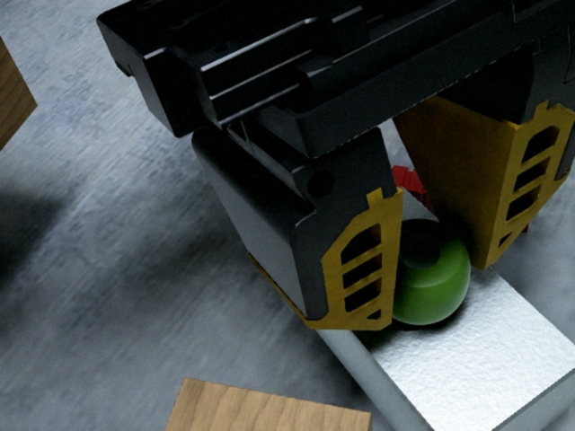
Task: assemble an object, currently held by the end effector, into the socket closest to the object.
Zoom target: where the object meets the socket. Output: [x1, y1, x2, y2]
[325, 181, 575, 431]
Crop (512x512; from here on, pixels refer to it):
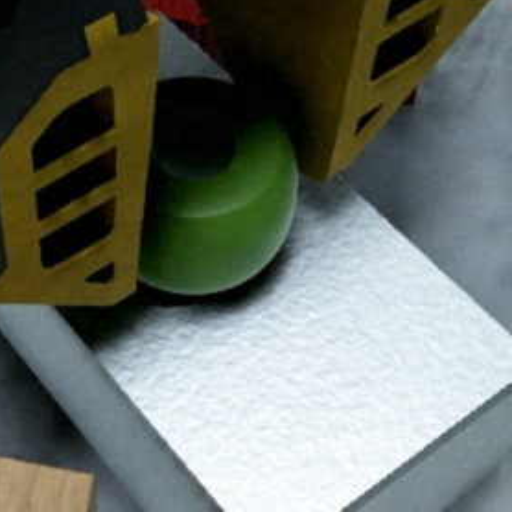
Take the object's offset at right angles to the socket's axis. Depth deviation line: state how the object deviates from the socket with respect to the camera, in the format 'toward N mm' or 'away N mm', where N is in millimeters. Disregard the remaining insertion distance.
toward 4.1 mm
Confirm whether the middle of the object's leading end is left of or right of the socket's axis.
right
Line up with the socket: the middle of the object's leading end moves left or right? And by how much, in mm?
3.5 mm left
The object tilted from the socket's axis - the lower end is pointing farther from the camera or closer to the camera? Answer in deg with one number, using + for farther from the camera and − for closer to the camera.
1
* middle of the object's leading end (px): (188,221)
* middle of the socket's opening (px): (165,214)
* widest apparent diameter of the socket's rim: 212 px
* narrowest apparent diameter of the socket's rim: 175 px
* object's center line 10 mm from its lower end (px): (190,183)
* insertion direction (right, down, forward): [0.13, 0.63, 0.77]
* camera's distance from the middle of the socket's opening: 21.5 cm
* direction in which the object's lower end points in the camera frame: [0.12, 0.61, 0.78]
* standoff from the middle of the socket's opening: 4.8 mm
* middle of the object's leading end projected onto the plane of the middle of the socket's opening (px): (188,239)
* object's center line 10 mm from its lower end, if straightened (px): (190,182)
